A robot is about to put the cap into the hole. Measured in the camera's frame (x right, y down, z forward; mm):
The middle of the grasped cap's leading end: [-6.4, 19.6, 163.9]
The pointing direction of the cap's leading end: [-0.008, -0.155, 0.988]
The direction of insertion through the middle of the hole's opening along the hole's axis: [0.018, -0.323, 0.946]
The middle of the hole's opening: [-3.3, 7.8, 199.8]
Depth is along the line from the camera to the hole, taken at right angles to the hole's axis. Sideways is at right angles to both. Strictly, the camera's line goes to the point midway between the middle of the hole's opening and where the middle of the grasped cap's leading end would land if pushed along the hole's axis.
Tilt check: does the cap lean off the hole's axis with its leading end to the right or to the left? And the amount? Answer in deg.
0 deg

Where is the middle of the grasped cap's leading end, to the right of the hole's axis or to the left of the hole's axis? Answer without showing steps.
left

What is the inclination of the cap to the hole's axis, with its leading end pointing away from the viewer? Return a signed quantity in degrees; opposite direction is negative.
10

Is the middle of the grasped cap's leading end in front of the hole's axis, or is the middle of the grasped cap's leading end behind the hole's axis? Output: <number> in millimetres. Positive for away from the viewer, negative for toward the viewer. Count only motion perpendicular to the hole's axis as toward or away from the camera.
-0.2
